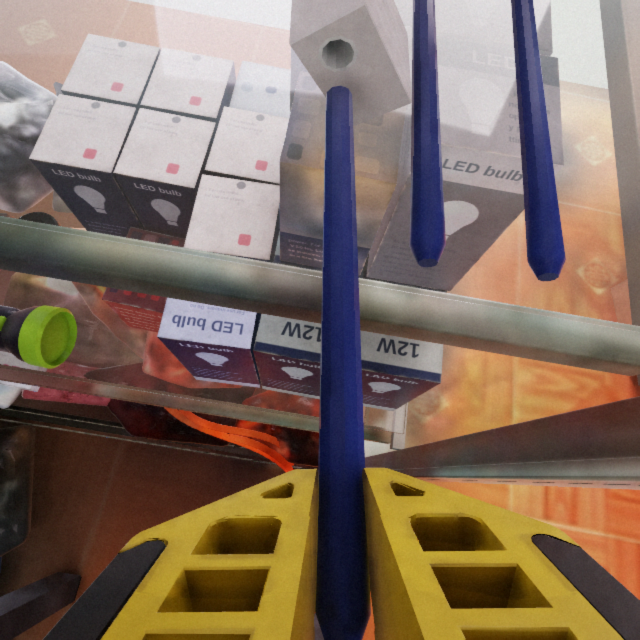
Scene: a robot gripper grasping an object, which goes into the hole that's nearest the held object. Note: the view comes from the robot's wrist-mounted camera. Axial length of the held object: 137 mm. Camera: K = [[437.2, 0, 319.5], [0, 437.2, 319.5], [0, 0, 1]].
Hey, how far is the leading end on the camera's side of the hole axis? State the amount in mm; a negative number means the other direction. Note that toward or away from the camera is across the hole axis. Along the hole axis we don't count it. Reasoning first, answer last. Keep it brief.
Leading end at (338, 96), hole at (337, 54)
Gap along the axis ≈ 9.5 mm
Pushed straight in, it lands at (339, 72)
Its miss has a component of 18.3 px farther from the camera
Scale that way ≈ 2.97 px/mm
Offset = 18.3 / 2.97 = 6.2 mm
So: -6.2

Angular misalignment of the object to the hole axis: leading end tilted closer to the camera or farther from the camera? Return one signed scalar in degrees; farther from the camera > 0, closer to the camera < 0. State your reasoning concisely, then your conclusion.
Leading end at (338, 96)
50 mm back along its center line: (339, 243)
If it were straight, that would be at (337, 245)
The difference has a component of 1.8 px closer to the camera
At about 1.93 px/mm, that's 1.8 / 1.93 = 0.9 mm
Its rear end leans asin(0.9 / 50) = 1° that way, so its leading end points farther from the camera
So: 1

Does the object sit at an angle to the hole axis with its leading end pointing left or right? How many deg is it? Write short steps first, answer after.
Leading end at (338, 96)
50 mm back along its center line: (339, 243)
If it were straight, that would be at (337, 245)
The difference has a component of 2.4 px right
At about 3.87 px/mm, that's 2.4 / 3.87 = 0.6 mm
Its rear end leans asin(0.6 / 50) = 1° that way, so its leading end points left
So: Left, 1°
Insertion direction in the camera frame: [0.02, -0.94, 0.34]
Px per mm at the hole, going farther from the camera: 3.1
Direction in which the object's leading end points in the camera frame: [0.01, -0.94, 0.35]
